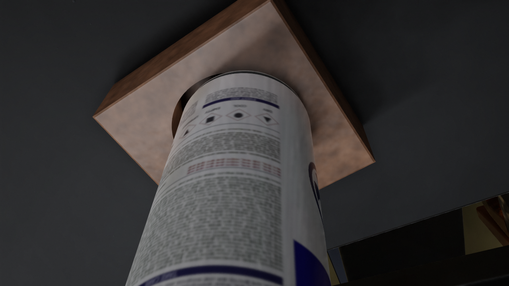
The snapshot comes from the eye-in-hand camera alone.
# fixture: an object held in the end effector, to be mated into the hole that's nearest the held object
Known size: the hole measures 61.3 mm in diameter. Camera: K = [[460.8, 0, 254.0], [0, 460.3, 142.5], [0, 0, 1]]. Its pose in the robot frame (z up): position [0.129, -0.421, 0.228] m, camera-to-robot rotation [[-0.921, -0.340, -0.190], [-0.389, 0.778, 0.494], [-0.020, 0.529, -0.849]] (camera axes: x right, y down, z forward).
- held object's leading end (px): (246,126)
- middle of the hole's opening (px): (235,131)
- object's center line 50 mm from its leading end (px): (239,193)
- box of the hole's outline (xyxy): [172, 72, 299, 182]
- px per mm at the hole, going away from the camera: 1.8
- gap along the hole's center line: 1.2 mm
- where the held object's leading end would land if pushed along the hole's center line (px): (246,124)
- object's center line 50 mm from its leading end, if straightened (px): (241,191)
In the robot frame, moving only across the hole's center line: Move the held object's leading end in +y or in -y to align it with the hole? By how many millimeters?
+y, 5.4 mm
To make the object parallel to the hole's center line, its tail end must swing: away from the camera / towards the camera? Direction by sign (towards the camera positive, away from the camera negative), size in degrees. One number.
1
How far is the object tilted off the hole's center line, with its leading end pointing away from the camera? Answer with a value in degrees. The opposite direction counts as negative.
-1
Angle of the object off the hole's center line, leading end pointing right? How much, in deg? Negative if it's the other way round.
1
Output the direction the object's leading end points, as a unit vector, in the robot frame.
[0.00, -0.03, -1.00]
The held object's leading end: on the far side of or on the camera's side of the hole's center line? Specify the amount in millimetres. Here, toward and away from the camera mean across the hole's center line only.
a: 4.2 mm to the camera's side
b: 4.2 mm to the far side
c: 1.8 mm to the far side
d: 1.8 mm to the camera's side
a
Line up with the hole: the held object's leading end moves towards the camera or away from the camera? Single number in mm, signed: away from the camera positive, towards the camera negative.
4.2
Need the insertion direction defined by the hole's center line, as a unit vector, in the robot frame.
[0.00, 0.00, -1.00]
